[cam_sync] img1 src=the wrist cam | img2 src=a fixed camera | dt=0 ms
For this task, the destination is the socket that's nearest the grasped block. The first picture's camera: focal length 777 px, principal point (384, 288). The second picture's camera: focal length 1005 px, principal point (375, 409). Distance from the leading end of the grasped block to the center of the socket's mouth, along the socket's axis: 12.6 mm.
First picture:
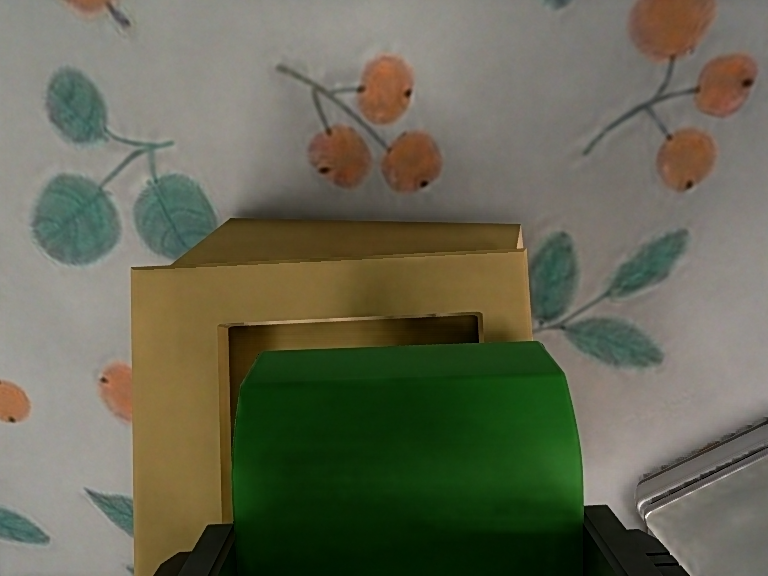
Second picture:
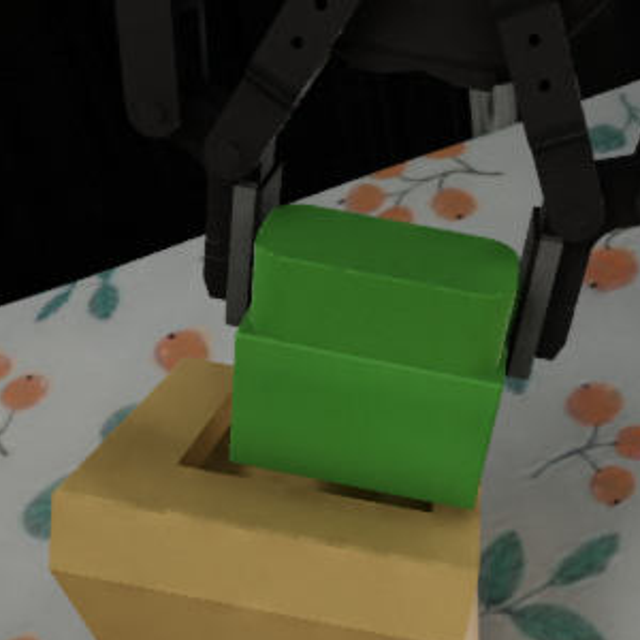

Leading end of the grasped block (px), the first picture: (404, 479)
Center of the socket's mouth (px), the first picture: (355, 453)
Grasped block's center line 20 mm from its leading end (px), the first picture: (407, 521)
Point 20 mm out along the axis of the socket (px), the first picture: (349, 463)
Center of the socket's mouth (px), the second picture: (324, 440)
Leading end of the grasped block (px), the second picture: (370, 412)
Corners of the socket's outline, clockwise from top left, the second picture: (238, 382), (444, 420), (433, 513), (176, 465)
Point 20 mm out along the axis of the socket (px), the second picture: (334, 373)
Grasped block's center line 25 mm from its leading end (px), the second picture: (381, 336)
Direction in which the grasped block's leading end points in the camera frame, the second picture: [-0.12, 0.79, 0.60]
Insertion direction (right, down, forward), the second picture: [-0.15, 0.92, 0.35]
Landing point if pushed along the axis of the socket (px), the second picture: (363, 454)
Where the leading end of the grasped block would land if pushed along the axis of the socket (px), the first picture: (404, 471)
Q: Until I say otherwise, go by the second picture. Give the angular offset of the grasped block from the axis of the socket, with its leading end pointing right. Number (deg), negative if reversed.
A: 1
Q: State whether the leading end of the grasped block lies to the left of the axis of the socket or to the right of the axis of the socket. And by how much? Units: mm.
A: 11.4 mm right
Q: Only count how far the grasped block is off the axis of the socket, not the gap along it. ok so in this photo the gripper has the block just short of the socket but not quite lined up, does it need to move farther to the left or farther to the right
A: farther to the left
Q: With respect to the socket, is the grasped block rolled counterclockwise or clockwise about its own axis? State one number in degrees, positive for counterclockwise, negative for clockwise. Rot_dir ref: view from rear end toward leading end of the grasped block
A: -1
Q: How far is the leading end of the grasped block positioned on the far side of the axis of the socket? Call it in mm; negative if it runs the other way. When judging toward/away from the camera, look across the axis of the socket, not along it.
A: -5.8
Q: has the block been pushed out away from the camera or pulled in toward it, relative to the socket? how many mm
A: pulled in toward the camera, 5.8 mm
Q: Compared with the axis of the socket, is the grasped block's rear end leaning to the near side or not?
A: Yes
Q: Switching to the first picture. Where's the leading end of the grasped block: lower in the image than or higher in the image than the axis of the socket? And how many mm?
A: 4.3 mm lower
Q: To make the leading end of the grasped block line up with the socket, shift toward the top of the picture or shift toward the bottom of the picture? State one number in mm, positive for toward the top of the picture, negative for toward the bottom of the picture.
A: 4.3
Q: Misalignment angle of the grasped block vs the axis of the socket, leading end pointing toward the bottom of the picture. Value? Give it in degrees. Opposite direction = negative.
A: -16
